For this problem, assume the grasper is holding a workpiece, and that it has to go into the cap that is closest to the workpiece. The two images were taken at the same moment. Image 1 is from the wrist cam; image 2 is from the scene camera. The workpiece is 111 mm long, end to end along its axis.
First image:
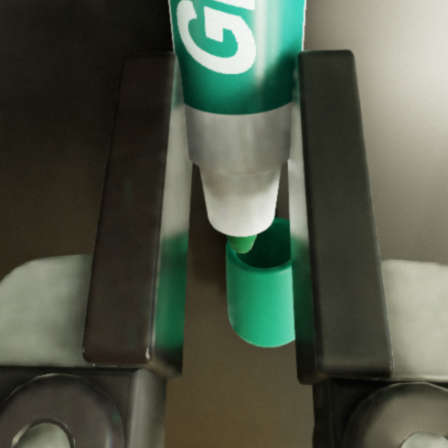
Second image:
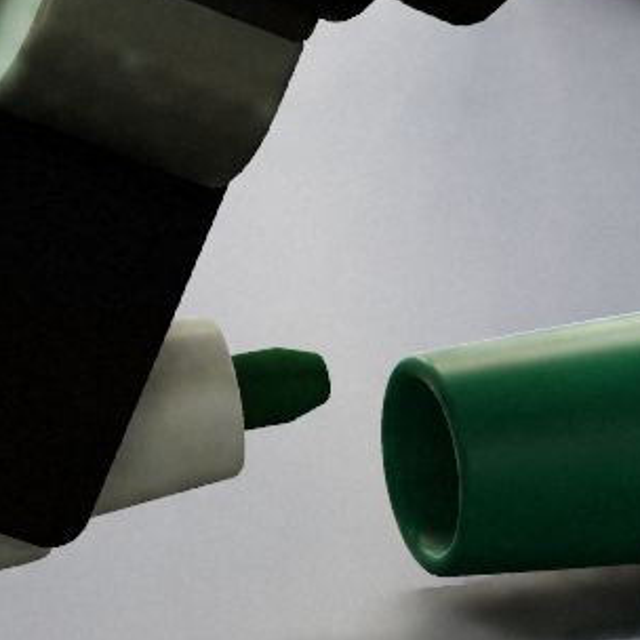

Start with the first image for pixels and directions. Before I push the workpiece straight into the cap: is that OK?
Not yet. Tilt the workpiece's back end 6.1° left and 4.1° closer to the camera, pivoting on its leading end. Move the workpiece 4.6 mm right and 8.4 mm farther from the camera. Then slide it straight in.
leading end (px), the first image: (241, 248)
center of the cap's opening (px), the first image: (265, 243)
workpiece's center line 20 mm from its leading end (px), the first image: (239, 151)
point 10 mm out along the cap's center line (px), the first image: (261, 206)
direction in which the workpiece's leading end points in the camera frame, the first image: [0.07, 0.84, 0.55]
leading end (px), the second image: (326, 376)
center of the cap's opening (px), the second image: (422, 466)
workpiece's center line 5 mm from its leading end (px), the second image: (254, 390)
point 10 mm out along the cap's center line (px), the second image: (288, 486)
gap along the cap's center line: 8.4 mm
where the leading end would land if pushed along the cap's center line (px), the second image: (440, 360)
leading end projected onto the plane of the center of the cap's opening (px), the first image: (246, 278)
